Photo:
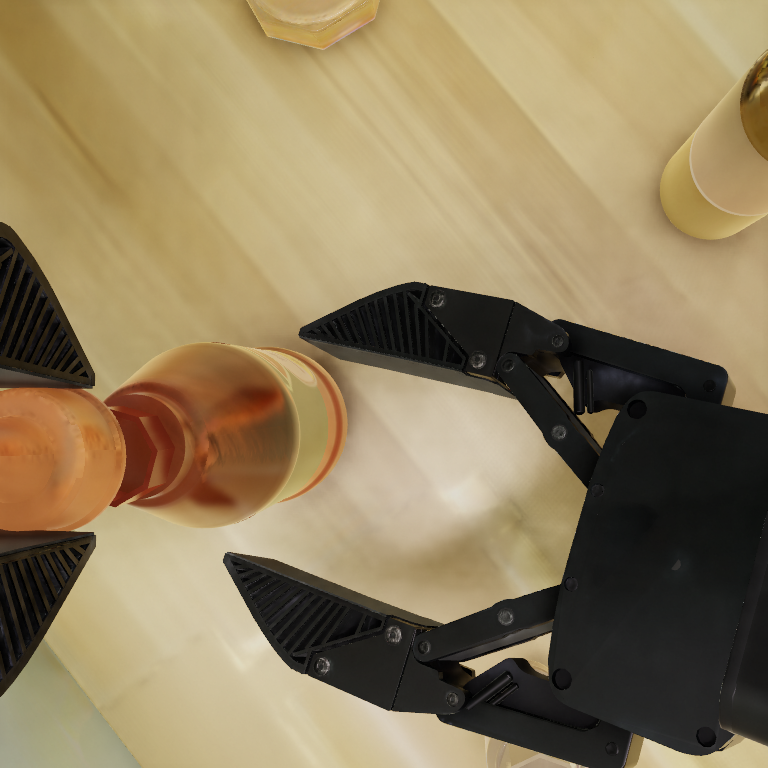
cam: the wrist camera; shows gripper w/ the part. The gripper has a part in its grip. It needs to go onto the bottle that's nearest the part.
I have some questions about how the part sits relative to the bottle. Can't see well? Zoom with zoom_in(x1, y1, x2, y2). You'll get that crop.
zoom_in(0, 300, 260, 560)
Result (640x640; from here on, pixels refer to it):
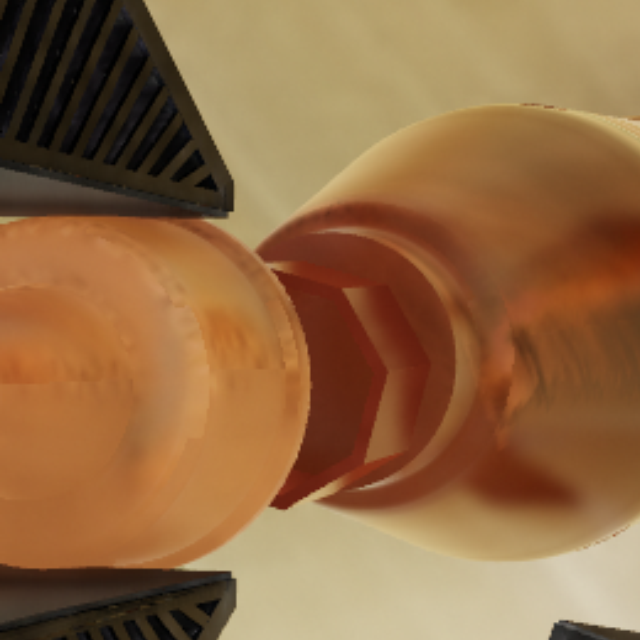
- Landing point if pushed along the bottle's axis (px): [266, 367]
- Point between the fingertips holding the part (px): [88, 390]
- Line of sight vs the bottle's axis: 22°
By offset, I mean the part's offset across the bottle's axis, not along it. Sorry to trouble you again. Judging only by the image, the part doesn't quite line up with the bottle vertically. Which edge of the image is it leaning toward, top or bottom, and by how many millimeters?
Top, 1.9 mm
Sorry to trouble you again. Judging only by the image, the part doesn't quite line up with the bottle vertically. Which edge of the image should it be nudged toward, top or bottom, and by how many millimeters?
Bottom, 1.9 mm
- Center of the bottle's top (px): [267, 386]
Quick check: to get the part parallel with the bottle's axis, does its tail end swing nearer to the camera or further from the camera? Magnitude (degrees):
Nearer, 1°
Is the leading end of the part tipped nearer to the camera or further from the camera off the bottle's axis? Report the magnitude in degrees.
Nearer, 1°
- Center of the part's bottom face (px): [138, 389]
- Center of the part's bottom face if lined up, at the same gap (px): [140, 410]
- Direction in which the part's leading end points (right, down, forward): [0.12, 0.07, 0.99]
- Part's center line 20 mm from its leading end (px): [19, 390]
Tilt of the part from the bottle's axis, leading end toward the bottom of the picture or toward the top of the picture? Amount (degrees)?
Down, 4°
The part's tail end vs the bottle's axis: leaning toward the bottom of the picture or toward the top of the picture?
Up
